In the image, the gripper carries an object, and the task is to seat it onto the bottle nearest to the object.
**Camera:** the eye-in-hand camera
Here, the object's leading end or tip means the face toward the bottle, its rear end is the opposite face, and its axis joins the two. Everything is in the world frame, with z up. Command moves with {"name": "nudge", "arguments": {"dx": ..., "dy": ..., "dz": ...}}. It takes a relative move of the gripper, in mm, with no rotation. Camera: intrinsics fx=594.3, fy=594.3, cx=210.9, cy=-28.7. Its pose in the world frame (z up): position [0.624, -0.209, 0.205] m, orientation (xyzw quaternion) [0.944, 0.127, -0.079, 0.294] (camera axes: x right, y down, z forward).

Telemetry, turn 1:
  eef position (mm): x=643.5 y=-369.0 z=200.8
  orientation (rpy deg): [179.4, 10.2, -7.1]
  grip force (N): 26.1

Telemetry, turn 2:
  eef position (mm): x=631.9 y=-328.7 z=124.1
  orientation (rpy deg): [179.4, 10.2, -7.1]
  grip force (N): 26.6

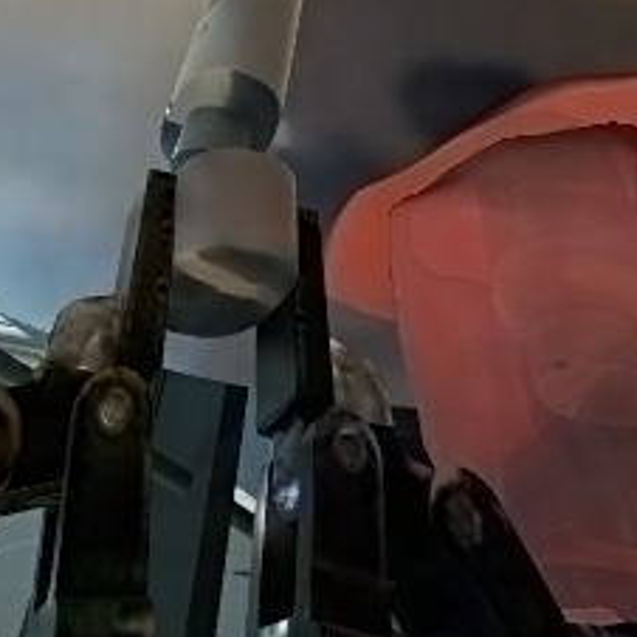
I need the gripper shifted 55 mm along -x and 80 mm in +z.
{"name": "nudge", "arguments": {"dx": -55.0, "dy": 0.0, "dz": 80.0}}
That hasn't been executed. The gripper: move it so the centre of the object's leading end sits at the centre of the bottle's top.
{"name": "nudge", "arguments": {"dx": -5.1, "dy": -3.7, "dz": -9.1}}
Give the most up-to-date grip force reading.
26.6 N
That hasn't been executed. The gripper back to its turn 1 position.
{"name": "nudge", "arguments": {"dx": 11.6, "dy": -40.3, "dz": 76.7}}
